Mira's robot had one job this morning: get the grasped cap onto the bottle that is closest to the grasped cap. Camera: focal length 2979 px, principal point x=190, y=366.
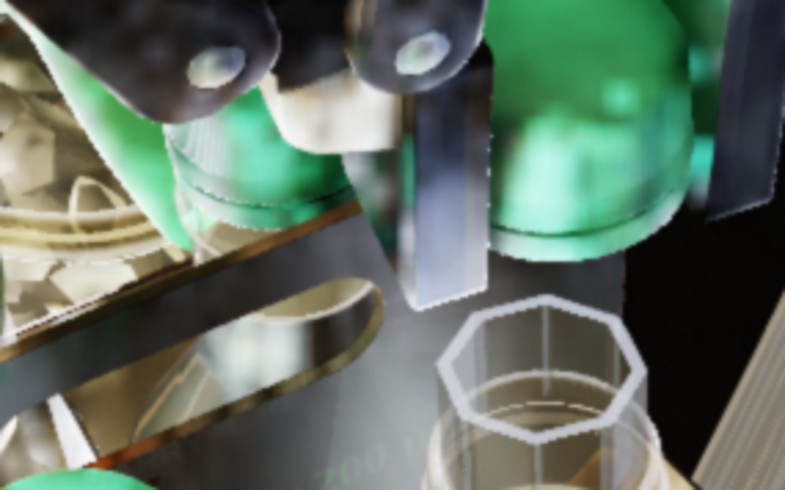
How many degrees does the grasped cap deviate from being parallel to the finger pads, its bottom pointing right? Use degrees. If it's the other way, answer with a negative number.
0
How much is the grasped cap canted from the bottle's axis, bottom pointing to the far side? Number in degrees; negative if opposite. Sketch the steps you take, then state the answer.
Bottom at x=562, y=176
10 mm back along its center line: x=557, y=99
If it were straight, that would be at x=561, y=100
The difference has a component of 1.0 px to the far side
At about 6.74 px/mm, that's 1.0 / 6.74 = 0.1 mm
Its upper end leans asin(0.1 / 10) = 1° that way, so its bottom points to the near side
=> -1
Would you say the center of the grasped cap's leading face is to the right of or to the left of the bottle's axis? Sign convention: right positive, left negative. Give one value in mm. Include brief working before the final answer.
Bottom at x=562, y=176, bottle at x=541, y=367
Gap along the axis ≈ 13.8 mm
Pushed straight on, it lands at x=564, y=277
Its miss has a component of 24.9 px right
Scale that way ≈ 9.97 px/mm
Offset = 24.9 / 9.97 = 2.5 mm
=> +2.5
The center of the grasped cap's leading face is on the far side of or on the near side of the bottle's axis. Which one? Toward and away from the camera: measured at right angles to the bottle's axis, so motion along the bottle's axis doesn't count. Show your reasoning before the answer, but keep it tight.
Bottom at x=562, y=176, bottle at x=541, y=367
Gap along the axis ≈ 13.8 mm
Pushed straight on, it lands at x=564, y=277
Its miss has a component of 89.6 px to the far side
Scale that way ≈ 6.97 px/mm
Offset = 89.6 / 6.97 = 12.9 mm
=> far side
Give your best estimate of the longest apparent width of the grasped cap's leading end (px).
254
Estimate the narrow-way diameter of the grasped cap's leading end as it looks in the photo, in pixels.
166
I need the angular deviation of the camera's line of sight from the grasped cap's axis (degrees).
49
